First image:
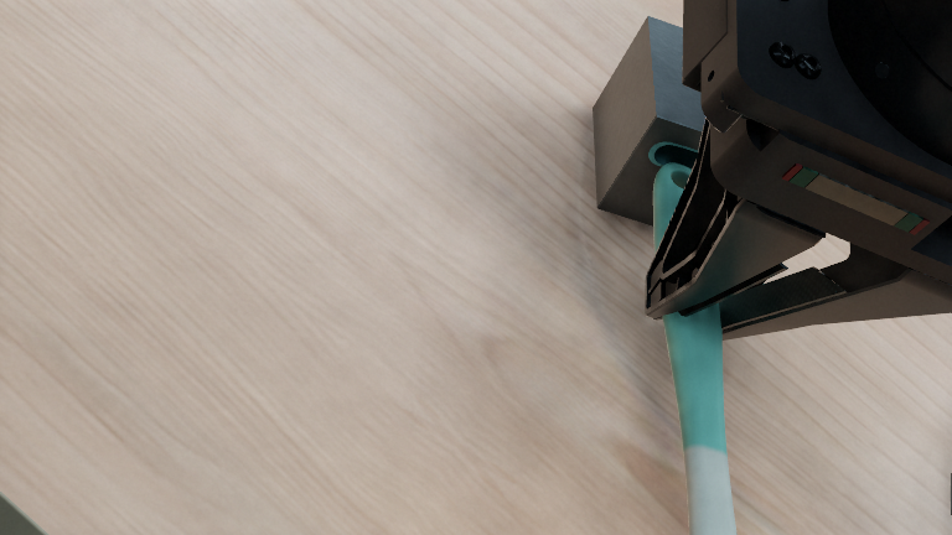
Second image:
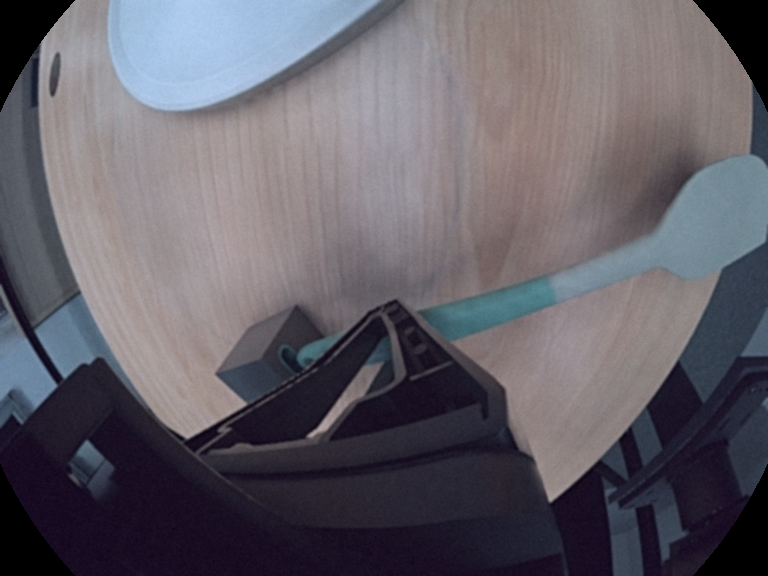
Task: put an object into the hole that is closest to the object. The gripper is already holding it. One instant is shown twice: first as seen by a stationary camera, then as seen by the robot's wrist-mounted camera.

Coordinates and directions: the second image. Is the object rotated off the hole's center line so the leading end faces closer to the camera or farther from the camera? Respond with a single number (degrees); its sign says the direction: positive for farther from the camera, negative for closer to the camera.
+1
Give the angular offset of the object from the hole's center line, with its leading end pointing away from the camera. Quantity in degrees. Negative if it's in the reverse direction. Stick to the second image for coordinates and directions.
+1
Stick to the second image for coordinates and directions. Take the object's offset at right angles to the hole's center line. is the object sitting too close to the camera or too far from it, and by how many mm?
too far from the camera, 2.2 mm
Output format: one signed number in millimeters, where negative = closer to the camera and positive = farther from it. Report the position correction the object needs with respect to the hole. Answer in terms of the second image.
-2.2
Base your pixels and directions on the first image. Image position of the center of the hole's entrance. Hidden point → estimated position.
[684, 160]
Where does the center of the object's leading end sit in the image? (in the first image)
[677, 167]
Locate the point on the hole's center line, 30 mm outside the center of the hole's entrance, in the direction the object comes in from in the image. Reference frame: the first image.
[692, 236]
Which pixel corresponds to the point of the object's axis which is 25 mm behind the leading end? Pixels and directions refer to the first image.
[683, 229]
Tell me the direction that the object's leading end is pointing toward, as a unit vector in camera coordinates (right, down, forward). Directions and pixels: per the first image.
[0.02, -0.69, 0.73]
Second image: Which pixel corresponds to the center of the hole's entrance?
[295, 363]
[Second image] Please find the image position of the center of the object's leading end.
[301, 362]
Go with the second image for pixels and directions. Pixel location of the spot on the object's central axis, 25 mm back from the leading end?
[343, 351]
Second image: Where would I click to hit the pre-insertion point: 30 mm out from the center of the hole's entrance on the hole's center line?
[345, 348]
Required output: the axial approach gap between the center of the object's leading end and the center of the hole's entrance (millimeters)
2.0
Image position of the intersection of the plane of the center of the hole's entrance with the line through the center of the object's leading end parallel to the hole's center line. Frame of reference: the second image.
[298, 363]
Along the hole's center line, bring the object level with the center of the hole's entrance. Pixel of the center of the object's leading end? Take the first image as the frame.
[676, 163]
